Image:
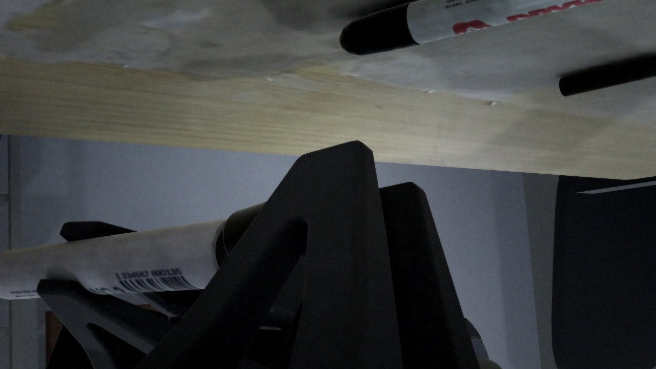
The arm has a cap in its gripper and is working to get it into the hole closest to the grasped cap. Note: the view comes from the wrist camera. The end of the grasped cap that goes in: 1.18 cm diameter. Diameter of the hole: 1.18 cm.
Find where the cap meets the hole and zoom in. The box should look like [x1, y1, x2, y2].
[170, 160, 330, 320]
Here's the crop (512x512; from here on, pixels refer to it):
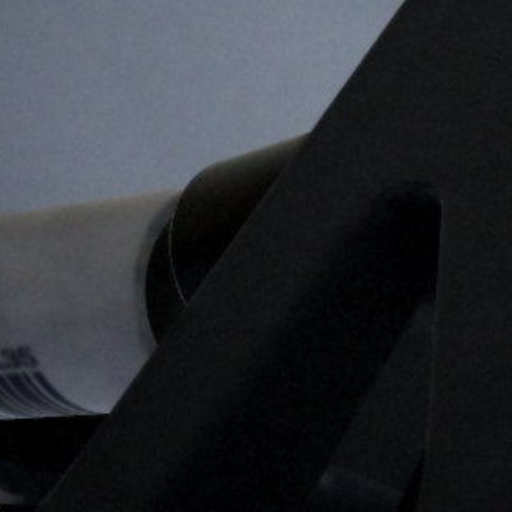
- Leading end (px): (240, 257)
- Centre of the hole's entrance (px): (221, 294)
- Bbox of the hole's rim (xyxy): [148, 200, 291, 389]
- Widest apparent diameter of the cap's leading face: 196 px
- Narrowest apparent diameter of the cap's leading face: 144 px
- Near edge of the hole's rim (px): (146, 303)
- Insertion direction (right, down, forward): [-0.74, 0.13, 0.66]

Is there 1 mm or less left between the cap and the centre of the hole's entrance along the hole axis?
No
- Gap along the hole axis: 6.5 mm
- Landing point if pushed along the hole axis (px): (170, 265)

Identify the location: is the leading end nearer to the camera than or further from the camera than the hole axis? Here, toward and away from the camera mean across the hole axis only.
Nearer

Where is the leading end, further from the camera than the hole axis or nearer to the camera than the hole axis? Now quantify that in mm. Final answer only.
Nearer, 3.9 mm

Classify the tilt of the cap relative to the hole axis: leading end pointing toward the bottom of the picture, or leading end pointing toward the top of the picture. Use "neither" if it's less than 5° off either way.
Down

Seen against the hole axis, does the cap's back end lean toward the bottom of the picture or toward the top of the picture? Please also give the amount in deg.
Up, 6°

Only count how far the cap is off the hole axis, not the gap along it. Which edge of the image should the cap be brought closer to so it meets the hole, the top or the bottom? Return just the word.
bottom

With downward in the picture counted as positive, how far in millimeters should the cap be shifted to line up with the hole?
+2.1 mm

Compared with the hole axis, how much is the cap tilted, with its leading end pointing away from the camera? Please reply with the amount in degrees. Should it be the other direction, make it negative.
0
